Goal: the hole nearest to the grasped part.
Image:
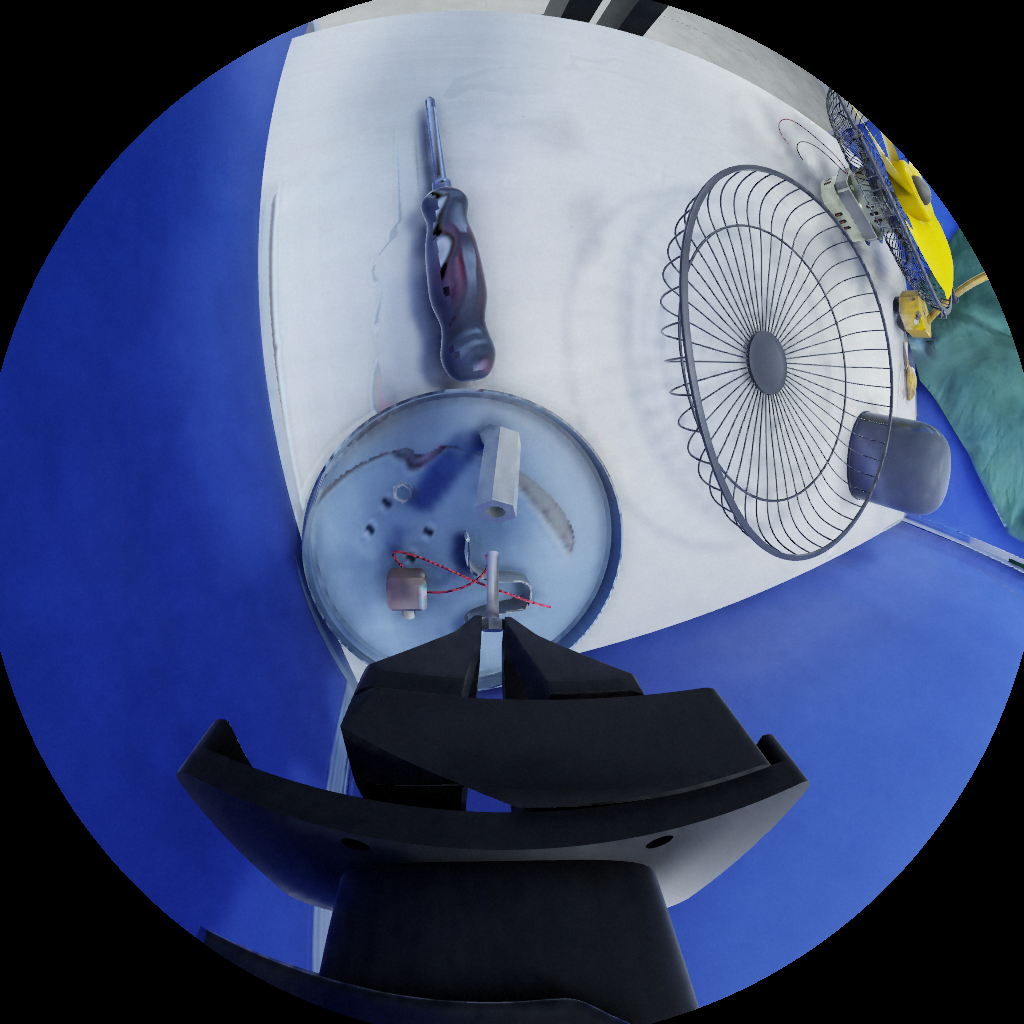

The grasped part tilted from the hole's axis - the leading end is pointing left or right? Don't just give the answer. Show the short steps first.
Leading end at (492, 552)
30 mm back along its center line: (492, 627)
If it were straight, that would be at (485, 625)
The difference has a component of 7.3 px right
At about 2.72 px/mm, that's 7.3 / 2.72 = 2.7 mm
Its rear end leans asin(2.7 / 30) = 5° that way, so its leading end points left
Answer: left

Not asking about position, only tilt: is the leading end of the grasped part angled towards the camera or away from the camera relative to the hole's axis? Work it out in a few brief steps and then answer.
Leading end at (492, 552)
30 mm back along its center line: (492, 627)
If it were straight, that would be at (485, 625)
The difference has a component of 2.5 px away from the camera
At about 0.7 px/mm, that's 2.5 / 0.7 = 3.6 mm
Its rear end leans asin(3.6 / 30) = 7° that way, so its leading end points towards the camera
Answer: towards
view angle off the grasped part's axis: 70 degrees
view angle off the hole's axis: 57 degrees
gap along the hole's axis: 19.3 mm
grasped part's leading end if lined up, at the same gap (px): (491, 552)
